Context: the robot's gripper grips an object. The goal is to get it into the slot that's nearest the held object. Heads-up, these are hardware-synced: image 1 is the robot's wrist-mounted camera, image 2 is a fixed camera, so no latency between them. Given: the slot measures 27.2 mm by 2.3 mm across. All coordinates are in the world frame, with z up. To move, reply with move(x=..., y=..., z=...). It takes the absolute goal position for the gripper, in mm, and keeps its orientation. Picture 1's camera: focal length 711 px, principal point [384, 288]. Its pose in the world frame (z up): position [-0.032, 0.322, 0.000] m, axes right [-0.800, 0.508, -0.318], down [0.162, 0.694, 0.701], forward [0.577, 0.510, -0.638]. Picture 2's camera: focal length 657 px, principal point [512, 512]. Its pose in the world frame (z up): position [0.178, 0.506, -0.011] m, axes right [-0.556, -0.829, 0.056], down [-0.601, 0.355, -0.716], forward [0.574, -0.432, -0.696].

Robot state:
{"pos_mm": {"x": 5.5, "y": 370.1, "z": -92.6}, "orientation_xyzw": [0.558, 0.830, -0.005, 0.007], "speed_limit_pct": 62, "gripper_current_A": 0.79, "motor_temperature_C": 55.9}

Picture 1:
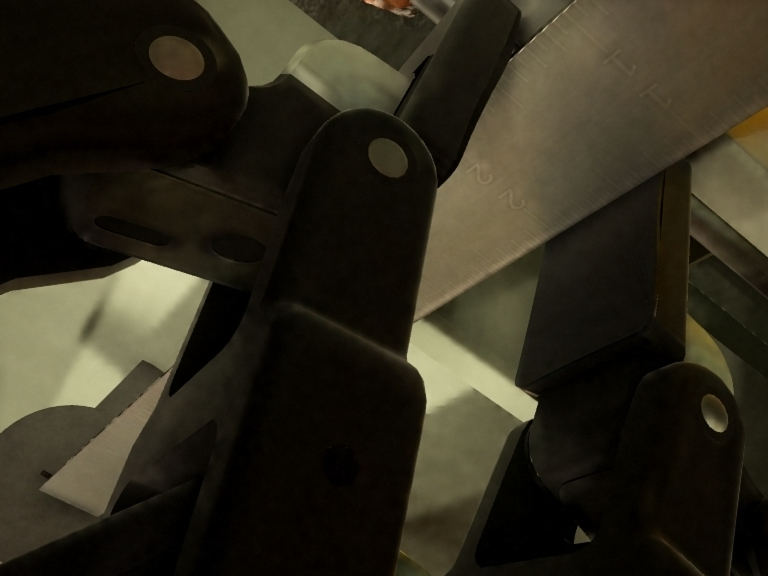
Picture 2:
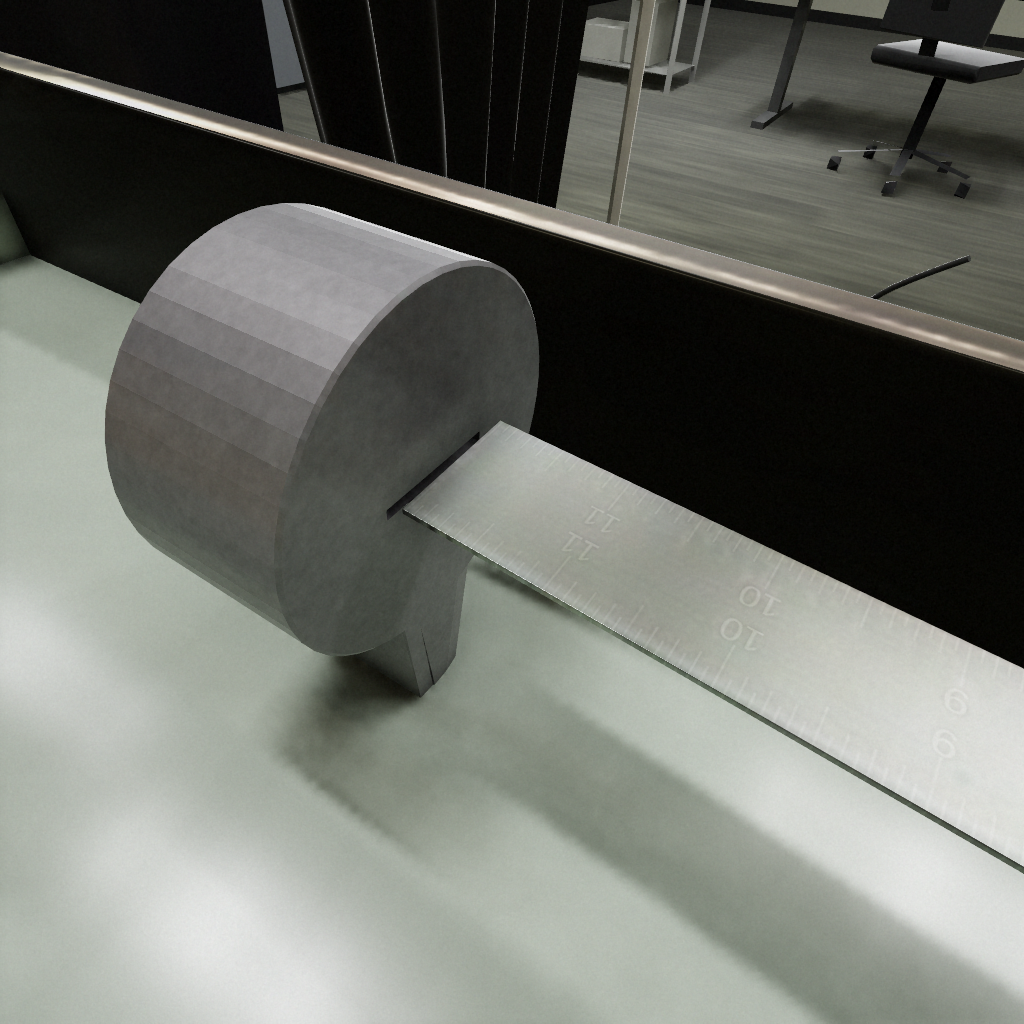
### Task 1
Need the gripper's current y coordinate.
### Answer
370.1
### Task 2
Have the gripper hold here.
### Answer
move(x=5.5, y=370.1, z=-92.6)
